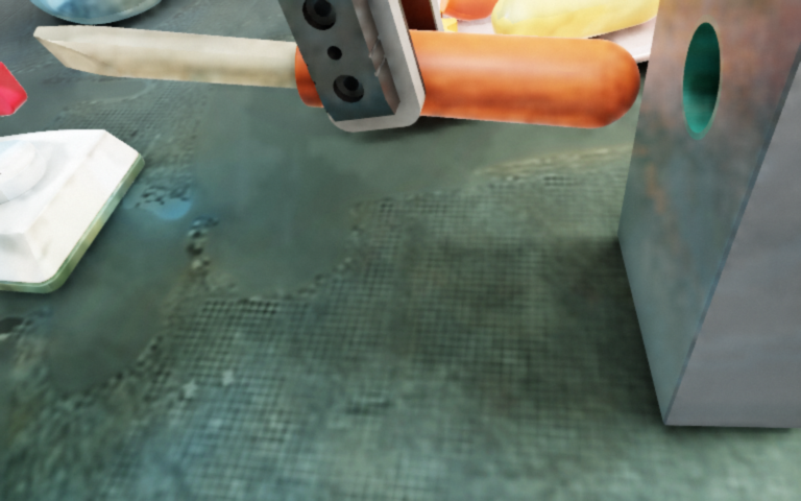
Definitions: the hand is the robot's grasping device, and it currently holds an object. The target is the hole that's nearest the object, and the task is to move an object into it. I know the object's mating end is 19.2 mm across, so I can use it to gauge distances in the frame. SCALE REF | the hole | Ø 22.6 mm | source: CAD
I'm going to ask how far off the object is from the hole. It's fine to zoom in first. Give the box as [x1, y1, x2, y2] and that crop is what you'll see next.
[350, 0, 780, 430]
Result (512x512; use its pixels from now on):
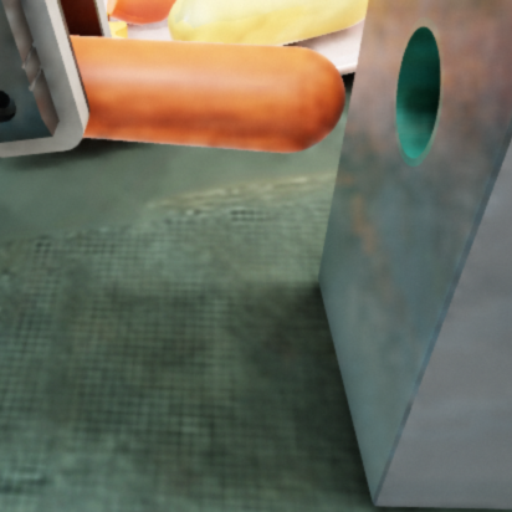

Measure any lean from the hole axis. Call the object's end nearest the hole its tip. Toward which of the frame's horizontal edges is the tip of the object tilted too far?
Toward the bottom edge

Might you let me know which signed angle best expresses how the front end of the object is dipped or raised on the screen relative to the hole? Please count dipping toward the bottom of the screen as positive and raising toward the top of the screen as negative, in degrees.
+7°

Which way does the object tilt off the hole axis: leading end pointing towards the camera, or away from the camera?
Towards

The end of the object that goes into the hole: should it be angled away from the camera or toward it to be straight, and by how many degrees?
Away from the camera, 5°

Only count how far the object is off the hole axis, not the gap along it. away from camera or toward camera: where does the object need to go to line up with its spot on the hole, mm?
toward camera, 1.2 mm

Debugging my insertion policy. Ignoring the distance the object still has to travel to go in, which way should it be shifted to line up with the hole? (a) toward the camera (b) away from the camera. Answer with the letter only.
a

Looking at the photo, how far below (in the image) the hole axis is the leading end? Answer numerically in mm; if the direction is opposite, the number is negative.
+1.1

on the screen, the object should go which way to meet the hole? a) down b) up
b

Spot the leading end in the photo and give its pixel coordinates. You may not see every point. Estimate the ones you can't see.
(344, 104)

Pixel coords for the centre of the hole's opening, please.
(416, 94)

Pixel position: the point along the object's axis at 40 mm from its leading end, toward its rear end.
(128, 90)

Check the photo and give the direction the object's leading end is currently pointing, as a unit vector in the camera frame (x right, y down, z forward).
[0.97, 0.13, -0.20]

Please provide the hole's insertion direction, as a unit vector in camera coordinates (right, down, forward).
[0.99, -0.02, -0.15]

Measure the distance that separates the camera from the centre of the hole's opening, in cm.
14.5 cm

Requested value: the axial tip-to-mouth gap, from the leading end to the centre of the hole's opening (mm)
11.9 mm

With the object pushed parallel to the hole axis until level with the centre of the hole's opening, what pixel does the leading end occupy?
(413, 100)

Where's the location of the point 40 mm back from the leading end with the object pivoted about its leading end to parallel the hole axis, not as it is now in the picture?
(126, 117)
